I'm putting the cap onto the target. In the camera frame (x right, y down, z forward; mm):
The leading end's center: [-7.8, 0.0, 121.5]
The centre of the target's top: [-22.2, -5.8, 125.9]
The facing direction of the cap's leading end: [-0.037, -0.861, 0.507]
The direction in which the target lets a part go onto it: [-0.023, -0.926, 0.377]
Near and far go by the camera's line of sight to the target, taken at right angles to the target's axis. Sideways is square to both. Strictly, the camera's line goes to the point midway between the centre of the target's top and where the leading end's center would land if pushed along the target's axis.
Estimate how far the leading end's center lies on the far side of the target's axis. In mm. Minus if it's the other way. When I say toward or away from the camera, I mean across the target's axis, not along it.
-3.7
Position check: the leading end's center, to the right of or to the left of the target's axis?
right
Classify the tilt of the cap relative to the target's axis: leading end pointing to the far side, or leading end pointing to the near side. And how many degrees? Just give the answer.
far side, 8°
